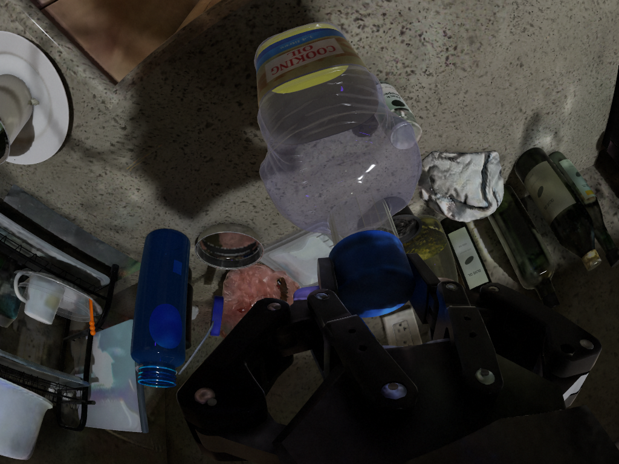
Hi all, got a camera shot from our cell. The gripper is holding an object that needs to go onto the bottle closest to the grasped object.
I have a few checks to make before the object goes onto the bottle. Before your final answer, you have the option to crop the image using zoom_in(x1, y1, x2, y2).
zoom_in(310, 210, 430, 330)
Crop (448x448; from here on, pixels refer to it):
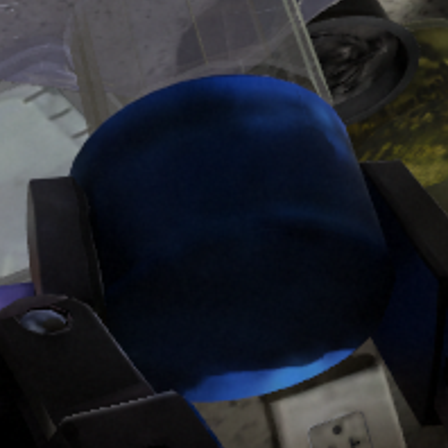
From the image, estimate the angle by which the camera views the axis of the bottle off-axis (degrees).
58.9 degrees
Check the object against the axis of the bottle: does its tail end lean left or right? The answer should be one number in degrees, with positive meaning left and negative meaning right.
1.1
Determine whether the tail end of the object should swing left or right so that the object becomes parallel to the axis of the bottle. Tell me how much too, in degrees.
right, 1.1 degrees
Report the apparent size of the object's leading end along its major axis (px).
286 px
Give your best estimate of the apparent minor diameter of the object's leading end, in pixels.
181 px
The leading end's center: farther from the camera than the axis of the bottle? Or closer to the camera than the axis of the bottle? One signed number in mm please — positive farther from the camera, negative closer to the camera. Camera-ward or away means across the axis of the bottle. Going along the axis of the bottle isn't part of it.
0.3
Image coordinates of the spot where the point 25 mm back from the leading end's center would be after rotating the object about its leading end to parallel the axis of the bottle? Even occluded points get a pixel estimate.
[249, 327]
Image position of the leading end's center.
[208, 171]
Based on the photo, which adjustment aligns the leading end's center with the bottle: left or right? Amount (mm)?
right, 2.4 mm
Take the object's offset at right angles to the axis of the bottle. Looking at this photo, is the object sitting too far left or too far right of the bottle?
It's sitting too far left.
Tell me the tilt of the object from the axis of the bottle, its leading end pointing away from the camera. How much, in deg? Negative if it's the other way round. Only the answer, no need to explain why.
8.9
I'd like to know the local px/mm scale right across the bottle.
6.8
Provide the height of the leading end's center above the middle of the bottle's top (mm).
5.7 mm
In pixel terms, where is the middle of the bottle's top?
[214, 133]
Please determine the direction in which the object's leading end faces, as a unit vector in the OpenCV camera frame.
[-0.07, -0.71, 0.70]
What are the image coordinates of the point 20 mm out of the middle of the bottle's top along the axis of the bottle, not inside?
[247, 253]
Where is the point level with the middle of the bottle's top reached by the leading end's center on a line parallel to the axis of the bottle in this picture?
[199, 139]
